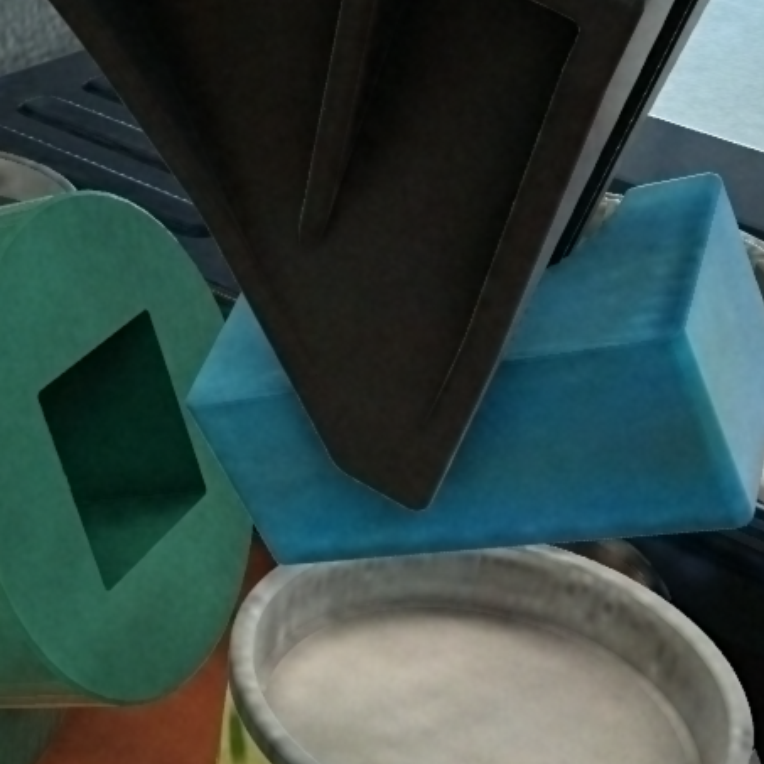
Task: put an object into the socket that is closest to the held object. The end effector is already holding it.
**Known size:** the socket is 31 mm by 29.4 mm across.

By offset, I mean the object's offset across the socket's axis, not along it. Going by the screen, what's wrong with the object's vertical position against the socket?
It's high

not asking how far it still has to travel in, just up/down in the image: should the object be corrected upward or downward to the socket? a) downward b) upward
a

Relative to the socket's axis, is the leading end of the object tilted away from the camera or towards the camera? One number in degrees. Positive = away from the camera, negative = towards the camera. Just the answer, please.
+1

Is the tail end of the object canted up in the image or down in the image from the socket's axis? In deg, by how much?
1° up

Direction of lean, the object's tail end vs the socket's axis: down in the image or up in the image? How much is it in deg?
1° up

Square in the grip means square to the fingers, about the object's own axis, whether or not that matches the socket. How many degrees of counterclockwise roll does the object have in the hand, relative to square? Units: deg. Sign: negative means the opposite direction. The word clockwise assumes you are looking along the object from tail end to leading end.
+11

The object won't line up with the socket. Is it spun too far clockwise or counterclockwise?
It's spun 17° too far counterclockwise.

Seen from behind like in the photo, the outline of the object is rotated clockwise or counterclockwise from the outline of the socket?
counterclockwise

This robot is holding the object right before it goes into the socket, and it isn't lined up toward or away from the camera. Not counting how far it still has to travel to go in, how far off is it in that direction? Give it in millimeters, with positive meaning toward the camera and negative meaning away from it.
-2.4 mm

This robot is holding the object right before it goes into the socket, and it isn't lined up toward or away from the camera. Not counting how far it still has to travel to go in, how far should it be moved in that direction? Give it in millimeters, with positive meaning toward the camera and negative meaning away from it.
+2.4 mm

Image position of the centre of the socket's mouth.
(127, 446)

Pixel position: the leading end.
(264, 412)

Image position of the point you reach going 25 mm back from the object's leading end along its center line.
(435, 388)

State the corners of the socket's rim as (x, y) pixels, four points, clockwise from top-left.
(36, 393), (147, 307), (207, 492), (106, 593)

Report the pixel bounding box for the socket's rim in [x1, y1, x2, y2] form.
[36, 307, 207, 593]

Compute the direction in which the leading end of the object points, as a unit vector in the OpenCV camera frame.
[-0.82, 0.10, 0.56]

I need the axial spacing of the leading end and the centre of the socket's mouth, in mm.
20.7

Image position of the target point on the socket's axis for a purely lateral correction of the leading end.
(257, 431)

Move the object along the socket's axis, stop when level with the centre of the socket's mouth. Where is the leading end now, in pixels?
(135, 428)

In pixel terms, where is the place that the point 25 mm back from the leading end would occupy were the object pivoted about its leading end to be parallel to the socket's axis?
(437, 391)

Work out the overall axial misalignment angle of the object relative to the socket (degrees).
1
